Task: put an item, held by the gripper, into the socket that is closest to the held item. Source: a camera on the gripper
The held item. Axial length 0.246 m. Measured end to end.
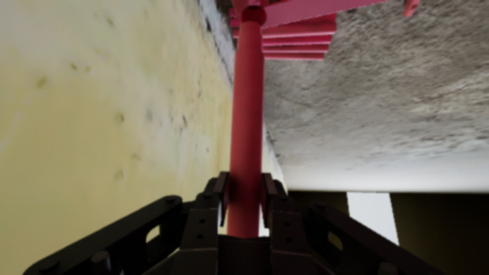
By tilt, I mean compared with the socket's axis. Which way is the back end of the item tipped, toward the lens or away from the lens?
Away from the lens

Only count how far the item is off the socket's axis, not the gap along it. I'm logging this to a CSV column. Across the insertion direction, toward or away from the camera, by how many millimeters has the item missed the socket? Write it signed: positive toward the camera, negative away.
-5

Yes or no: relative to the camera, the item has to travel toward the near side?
Yes

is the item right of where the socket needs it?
no

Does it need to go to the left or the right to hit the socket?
right

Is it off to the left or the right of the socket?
left
